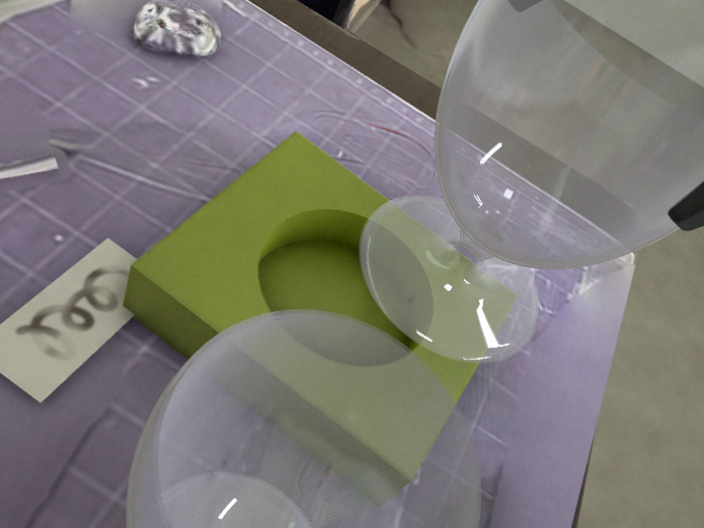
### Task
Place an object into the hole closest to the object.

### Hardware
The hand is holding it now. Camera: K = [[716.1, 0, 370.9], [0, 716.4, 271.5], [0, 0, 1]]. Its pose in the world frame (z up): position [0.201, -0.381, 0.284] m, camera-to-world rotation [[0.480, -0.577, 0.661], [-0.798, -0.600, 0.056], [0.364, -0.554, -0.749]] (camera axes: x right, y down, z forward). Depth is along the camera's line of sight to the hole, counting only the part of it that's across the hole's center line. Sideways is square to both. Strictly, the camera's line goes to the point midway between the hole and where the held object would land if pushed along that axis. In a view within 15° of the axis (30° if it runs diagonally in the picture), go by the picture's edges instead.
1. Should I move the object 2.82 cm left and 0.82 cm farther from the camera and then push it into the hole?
Yes. It's already straight, so go ahead.

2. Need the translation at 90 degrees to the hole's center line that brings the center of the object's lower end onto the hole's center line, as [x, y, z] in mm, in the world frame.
[7.3, 28.5, 0.0]

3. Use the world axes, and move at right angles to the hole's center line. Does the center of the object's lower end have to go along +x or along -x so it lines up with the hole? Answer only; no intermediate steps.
+x

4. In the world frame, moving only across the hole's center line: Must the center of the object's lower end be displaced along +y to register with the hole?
Yes

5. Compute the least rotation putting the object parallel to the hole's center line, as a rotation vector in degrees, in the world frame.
[0, -1, 0]
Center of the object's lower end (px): (451, 274)
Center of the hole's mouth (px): (349, 282)
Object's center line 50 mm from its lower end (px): (532, 176)
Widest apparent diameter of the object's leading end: 201 px
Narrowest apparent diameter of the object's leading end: 141 px
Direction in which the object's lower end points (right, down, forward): [-0.37, 0.56, 0.74]
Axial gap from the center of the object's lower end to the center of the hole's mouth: 4.43 cm
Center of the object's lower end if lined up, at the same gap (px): (393, 212)
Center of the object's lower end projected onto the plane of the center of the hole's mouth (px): (399, 338)
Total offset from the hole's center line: 2.94 cm
